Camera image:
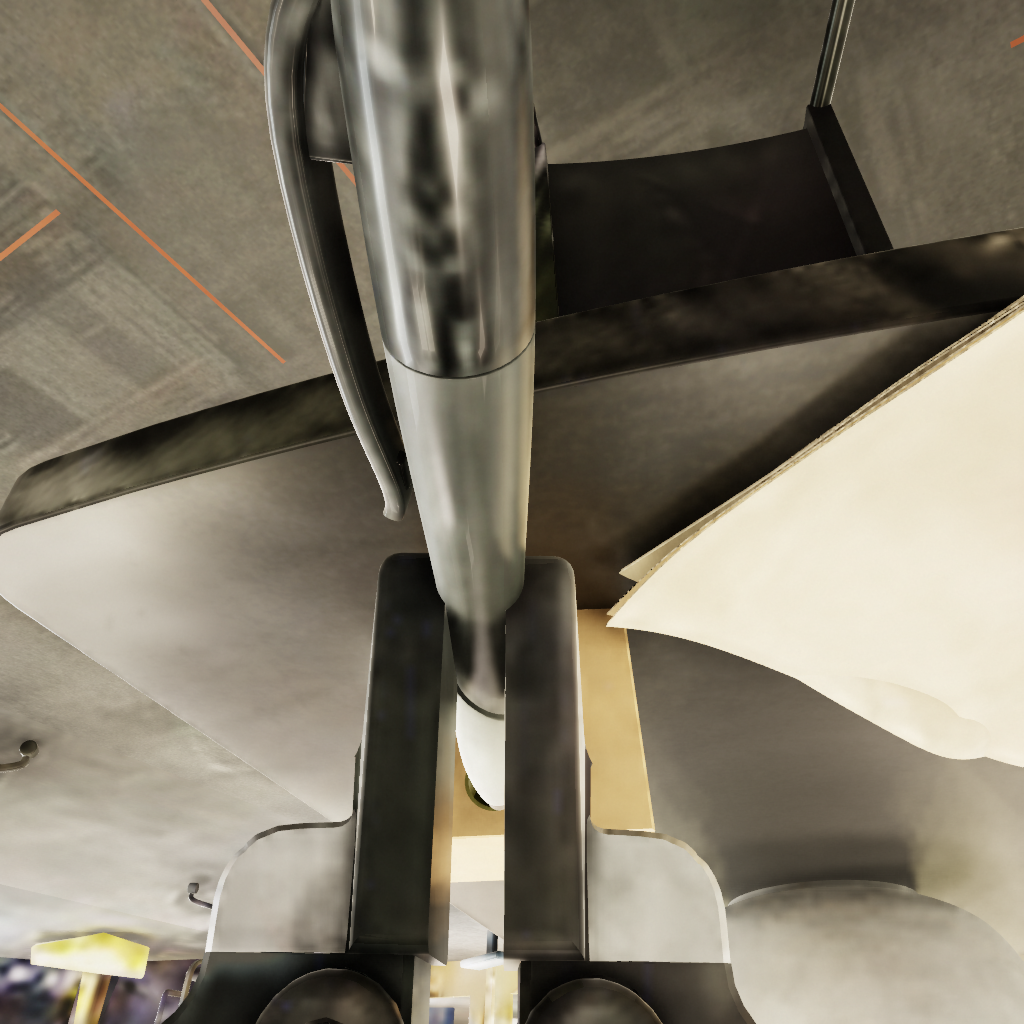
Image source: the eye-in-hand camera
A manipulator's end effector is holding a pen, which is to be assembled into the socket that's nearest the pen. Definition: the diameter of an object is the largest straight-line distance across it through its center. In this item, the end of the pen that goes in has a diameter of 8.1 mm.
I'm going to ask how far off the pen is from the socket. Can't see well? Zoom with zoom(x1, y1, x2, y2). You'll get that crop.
zoom(400, 710, 610, 920)
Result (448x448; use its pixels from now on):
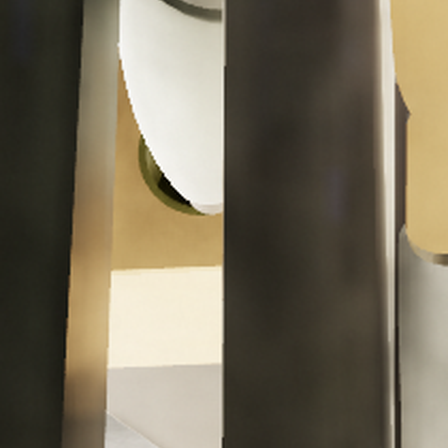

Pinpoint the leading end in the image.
(211, 191)

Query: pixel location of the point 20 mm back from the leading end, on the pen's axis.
(204, 116)

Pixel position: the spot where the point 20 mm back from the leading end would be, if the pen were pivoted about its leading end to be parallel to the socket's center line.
(203, 101)

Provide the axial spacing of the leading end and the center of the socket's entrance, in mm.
6

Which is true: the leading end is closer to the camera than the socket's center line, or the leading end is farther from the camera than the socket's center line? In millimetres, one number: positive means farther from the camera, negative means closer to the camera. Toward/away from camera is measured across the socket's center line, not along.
-6

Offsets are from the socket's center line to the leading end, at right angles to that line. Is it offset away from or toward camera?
Toward

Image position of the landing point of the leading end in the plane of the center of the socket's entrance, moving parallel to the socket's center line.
(213, 214)

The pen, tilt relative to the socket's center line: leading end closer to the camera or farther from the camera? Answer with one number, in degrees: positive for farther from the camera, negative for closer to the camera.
3

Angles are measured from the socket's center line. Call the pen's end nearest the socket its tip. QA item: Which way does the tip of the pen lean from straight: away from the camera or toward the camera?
The tip leans 3° away from the camera.

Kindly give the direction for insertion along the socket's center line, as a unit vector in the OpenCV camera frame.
[0.02, 0.62, 0.78]

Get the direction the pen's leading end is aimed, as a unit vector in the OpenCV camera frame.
[0.01, 0.58, 0.82]
